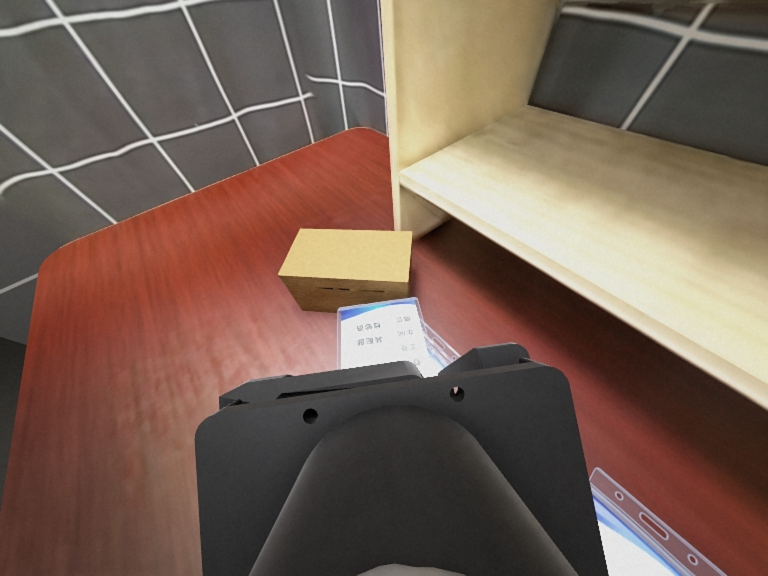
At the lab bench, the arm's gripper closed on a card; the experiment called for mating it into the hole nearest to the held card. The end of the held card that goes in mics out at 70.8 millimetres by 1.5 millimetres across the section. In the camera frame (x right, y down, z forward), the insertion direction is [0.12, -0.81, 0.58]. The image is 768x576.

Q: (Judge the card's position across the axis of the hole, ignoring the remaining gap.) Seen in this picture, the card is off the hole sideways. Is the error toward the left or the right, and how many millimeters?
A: Toward the right, 23.6 mm
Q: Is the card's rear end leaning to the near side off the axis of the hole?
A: Yes
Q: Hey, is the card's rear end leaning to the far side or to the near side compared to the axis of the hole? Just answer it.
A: Near side
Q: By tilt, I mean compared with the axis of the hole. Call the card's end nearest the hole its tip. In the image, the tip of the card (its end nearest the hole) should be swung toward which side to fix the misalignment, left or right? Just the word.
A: right
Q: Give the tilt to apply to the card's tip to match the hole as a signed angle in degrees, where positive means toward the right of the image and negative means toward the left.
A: +13°
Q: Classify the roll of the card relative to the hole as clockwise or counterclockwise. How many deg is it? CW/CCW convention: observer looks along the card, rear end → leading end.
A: 0 deg
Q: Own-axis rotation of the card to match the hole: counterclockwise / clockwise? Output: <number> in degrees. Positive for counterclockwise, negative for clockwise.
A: 0
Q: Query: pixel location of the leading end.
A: [377, 302]
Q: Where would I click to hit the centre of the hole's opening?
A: [353, 289]
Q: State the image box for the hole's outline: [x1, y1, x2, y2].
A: [315, 287, 392, 292]
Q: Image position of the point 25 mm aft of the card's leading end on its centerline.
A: [380, 326]
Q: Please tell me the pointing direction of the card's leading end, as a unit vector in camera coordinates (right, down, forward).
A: [-0.12, -0.75, 0.66]
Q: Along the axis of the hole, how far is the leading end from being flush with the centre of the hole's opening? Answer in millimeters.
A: 10.4 mm
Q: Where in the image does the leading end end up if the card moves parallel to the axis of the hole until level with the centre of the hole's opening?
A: [379, 292]
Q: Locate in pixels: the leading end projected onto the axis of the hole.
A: [350, 299]
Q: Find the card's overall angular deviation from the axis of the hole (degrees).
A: 15
